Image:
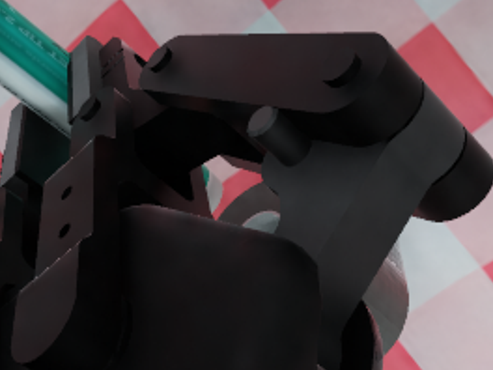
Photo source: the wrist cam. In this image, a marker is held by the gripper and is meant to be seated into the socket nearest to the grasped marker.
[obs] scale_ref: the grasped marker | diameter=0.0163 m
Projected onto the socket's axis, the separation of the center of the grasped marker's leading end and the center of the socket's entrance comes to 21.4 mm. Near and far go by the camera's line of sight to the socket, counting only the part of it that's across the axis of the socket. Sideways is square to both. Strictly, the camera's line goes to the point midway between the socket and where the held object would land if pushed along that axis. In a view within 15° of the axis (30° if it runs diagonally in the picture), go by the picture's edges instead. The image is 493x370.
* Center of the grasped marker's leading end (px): (203, 202)
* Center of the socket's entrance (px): (257, 239)
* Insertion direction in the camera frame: [0.66, 0.55, 0.50]
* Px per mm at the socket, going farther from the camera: 2.3
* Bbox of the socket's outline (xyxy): [233, 213, 283, 266]
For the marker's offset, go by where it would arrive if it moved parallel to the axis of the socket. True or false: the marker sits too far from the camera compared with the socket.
True
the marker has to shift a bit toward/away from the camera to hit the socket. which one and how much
toward, 2 mm
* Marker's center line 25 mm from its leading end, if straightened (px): (142, 151)
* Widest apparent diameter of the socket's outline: 61 px
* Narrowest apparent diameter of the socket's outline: 40 px
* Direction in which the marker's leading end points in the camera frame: [0.70, 0.56, 0.45]
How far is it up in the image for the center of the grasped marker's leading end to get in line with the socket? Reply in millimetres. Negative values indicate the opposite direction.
2
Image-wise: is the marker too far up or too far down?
Too far down
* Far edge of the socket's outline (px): (242, 227)
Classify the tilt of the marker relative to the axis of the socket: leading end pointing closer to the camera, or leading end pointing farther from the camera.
Closer
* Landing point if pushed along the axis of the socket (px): (251, 241)
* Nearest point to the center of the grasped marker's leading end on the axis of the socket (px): (210, 200)
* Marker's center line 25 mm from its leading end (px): (138, 151)
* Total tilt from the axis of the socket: 4°
